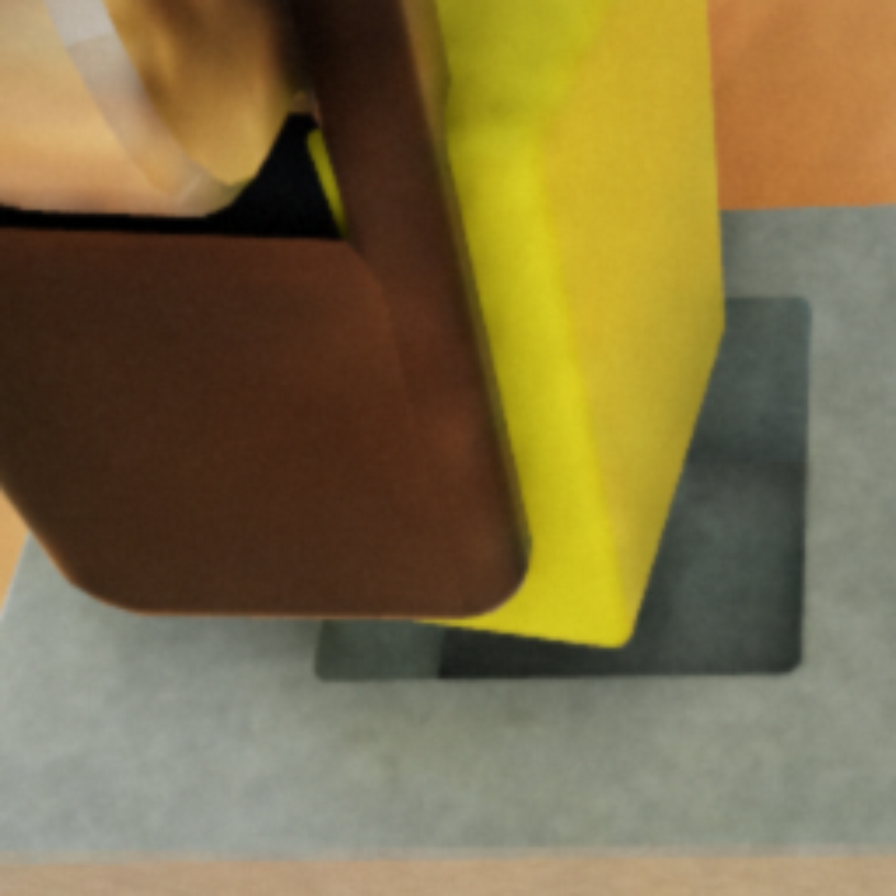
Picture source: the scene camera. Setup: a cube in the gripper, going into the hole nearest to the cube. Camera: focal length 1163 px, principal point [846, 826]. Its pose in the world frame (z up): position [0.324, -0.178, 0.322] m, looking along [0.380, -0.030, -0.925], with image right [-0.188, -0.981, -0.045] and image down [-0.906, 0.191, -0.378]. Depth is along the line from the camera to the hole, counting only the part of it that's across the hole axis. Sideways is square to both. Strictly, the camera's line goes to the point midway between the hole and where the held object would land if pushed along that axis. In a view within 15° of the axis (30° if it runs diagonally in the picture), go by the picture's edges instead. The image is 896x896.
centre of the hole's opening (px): [577, 475]
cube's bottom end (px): [457, 447]
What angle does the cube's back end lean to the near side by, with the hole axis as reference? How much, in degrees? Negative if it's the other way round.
-5
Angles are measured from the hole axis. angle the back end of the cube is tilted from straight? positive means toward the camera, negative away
-5°
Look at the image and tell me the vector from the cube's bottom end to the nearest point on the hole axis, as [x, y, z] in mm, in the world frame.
[-0.8, -6.6, 0.0]
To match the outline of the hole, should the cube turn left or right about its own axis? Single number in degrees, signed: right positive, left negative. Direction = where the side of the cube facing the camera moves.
8
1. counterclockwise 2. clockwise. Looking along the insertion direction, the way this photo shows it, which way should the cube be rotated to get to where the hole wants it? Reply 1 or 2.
1
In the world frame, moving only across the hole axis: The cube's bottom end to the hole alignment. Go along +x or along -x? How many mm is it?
-x, 1 mm
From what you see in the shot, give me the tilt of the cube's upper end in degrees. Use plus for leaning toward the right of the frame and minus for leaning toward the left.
8°
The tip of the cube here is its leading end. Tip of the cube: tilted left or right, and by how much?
Left by 8°
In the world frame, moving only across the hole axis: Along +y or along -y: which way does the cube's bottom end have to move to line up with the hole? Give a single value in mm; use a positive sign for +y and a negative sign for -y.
-7
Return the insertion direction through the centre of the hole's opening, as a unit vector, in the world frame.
[0.00, 0.00, -1.00]
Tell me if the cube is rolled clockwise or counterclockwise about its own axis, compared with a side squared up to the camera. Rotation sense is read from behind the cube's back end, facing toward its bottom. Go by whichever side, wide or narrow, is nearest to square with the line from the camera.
clockwise
